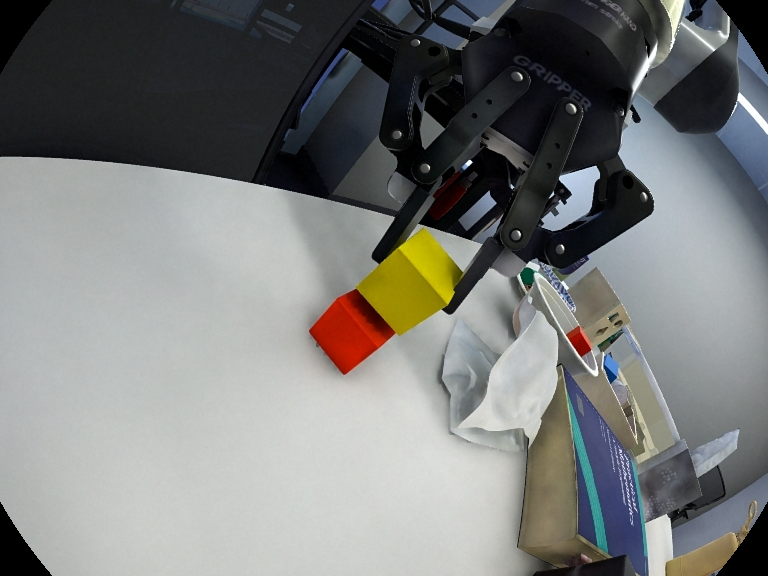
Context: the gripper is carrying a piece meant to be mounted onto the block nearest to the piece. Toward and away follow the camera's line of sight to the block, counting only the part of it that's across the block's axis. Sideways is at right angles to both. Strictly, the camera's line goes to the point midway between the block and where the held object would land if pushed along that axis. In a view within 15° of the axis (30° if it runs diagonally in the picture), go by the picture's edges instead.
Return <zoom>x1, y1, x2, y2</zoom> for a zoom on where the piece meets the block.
<zoom>290, 230, 440, 380</zoom>
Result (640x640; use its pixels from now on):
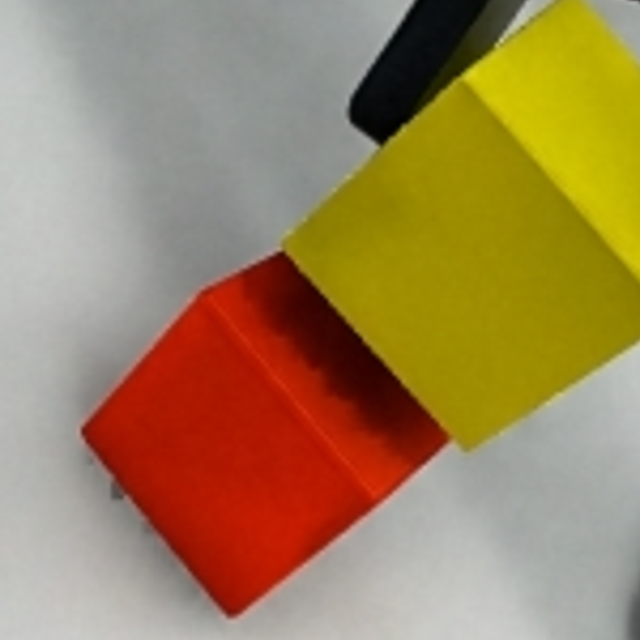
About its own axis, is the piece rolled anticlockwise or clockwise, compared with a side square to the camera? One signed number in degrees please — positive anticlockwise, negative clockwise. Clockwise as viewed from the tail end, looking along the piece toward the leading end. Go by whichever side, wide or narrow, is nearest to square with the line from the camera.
6
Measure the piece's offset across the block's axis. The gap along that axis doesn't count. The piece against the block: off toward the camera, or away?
away
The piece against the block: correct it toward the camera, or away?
toward the camera
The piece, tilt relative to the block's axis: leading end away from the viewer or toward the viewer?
Away
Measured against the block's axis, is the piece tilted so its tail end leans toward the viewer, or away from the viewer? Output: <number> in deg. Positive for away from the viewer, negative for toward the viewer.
-5
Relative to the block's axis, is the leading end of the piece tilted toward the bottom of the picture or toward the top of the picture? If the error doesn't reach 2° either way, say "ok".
Up
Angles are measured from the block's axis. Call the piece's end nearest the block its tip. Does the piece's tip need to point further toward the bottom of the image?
Yes
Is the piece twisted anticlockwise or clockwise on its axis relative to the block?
Anticlockwise
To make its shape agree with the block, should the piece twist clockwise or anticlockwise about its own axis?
Clockwise
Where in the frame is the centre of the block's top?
[359, 349]
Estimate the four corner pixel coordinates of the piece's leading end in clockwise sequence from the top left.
[275, 245], [404, 138], [563, 319], [465, 456]
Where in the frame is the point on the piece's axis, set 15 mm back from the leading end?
[521, 215]
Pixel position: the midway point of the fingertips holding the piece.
[526, 227]
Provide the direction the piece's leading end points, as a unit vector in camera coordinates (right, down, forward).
[-0.61, 0.51, 0.61]
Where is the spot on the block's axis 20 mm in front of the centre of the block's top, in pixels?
[471, 245]
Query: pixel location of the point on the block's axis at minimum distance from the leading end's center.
[417, 296]
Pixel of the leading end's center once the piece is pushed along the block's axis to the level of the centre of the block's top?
[375, 337]
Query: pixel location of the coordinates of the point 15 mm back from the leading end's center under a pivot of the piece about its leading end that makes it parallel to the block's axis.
[521, 204]
